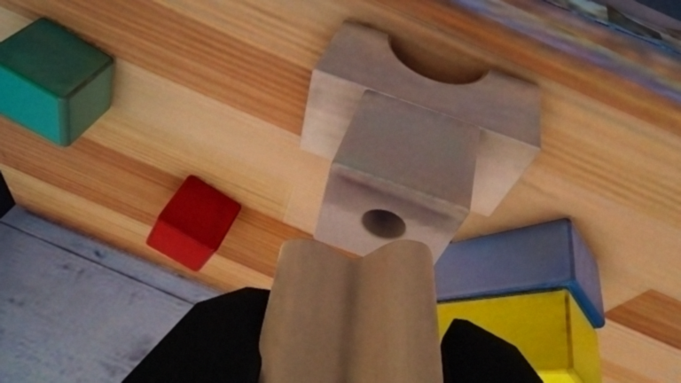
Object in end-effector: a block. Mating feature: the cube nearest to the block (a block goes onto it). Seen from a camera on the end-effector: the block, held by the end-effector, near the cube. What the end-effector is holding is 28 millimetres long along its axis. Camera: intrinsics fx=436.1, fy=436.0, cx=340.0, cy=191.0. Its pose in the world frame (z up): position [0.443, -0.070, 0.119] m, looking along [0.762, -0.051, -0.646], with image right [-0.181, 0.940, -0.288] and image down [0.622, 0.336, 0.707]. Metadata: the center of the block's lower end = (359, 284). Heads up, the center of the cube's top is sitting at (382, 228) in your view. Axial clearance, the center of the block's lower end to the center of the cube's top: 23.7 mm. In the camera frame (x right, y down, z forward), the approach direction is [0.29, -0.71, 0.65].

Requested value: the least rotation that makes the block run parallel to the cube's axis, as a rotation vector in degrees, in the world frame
[11, 6, 0]

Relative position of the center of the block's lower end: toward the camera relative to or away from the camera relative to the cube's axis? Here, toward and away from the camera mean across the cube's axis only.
toward

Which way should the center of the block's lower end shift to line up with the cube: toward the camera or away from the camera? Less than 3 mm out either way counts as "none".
away

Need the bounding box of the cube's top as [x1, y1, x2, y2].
[311, 162, 472, 281]

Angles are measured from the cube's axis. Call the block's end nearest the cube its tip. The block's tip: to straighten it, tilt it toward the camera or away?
Toward, by 6°.

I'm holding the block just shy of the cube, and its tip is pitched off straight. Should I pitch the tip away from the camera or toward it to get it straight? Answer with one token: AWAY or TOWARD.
TOWARD

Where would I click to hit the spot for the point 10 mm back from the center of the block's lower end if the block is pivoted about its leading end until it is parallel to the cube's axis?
(342, 338)

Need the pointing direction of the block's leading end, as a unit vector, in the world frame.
[0.11, -0.19, -0.98]

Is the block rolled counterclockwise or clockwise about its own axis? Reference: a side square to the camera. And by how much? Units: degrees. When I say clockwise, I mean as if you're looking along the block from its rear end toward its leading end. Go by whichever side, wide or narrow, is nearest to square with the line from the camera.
6° counterclockwise

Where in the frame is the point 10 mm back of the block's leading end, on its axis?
(355, 339)

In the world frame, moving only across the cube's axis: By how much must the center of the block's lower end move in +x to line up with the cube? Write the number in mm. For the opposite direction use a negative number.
14

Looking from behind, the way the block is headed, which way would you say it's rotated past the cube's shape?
Counterclockwise.

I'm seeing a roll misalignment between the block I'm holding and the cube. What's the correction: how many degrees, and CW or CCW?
17° CW

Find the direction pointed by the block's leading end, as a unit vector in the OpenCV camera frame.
[0.09, -0.68, 0.72]

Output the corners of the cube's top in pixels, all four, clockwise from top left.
(330, 162), (472, 212), (424, 281), (311, 239)

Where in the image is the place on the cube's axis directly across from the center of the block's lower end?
(354, 321)

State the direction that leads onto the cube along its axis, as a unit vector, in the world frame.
[0.00, 0.00, -1.00]

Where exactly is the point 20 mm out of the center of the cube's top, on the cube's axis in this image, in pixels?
(359, 304)
